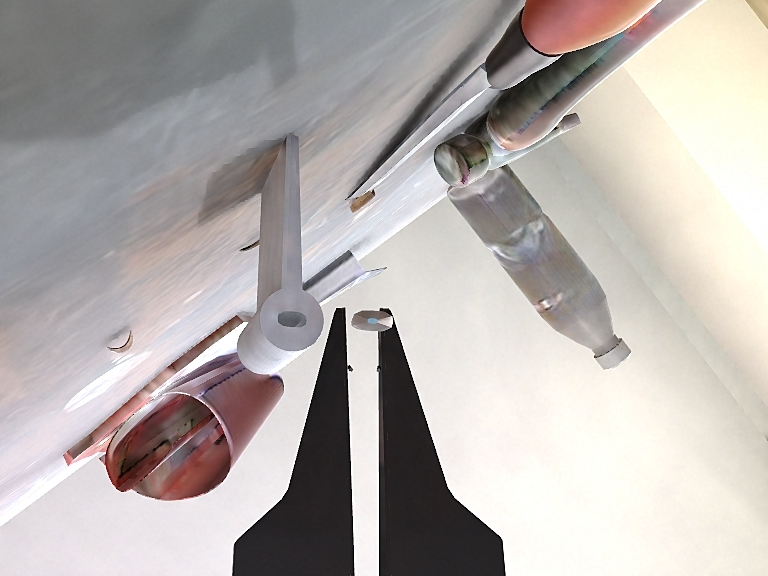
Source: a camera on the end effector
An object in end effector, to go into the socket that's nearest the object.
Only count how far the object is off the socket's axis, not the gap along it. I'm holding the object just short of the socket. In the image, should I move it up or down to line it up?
up

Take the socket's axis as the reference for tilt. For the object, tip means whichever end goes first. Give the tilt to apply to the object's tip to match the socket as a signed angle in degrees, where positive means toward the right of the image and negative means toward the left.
-15°

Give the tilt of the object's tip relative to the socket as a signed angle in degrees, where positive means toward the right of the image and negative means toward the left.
+15°

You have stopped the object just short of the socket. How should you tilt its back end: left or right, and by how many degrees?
Right, 15°

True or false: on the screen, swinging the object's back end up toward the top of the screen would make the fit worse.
False

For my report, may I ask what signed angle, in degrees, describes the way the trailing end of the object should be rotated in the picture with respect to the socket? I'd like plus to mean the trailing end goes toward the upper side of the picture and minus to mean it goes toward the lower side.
+11°

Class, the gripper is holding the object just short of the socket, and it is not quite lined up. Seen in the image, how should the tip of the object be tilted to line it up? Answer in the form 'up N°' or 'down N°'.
down 11°

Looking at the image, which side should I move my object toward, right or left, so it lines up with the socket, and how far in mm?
Left, 7.8 mm

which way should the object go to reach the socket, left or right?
left
